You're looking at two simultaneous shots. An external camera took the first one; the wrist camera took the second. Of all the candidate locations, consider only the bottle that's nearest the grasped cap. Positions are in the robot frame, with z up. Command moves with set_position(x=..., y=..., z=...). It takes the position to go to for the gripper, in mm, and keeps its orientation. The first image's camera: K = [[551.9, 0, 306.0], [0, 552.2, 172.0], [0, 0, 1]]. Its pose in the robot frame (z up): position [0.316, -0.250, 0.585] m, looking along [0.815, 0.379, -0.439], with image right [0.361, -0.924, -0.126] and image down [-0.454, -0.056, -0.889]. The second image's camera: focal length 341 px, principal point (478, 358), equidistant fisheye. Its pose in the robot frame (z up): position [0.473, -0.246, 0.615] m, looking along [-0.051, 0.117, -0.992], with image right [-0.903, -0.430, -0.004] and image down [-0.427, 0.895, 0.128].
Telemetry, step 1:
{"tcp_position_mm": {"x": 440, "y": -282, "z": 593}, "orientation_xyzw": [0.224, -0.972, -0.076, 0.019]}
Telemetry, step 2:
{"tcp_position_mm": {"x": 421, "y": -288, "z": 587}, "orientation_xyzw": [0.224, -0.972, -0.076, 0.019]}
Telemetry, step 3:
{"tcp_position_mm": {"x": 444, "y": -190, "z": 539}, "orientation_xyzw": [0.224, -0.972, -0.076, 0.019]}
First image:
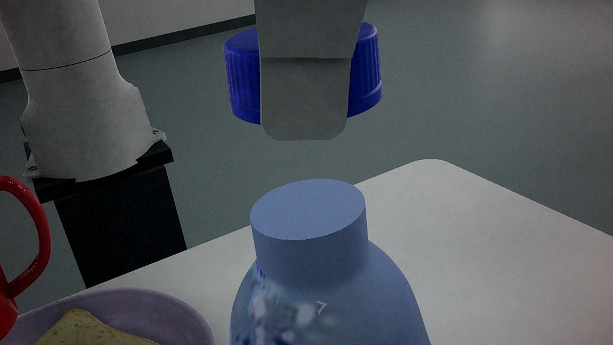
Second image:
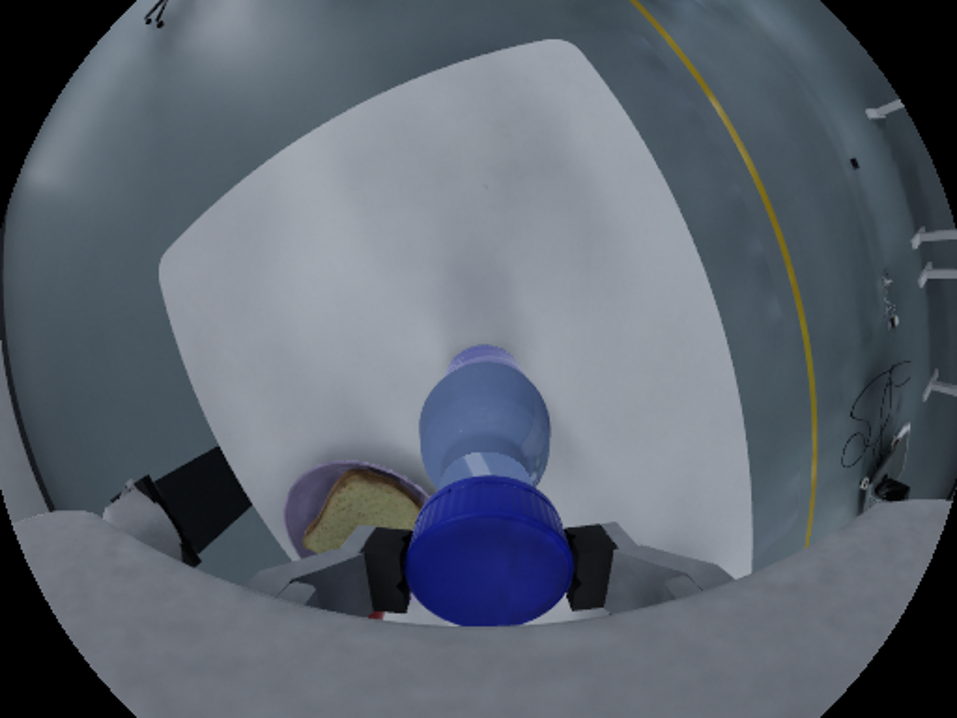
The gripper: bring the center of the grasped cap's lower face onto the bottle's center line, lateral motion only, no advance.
set_position(x=442, y=-187, z=539)

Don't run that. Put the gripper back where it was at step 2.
set_position(x=421, y=-288, z=587)

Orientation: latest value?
[0.224, -0.972, -0.076, 0.019]
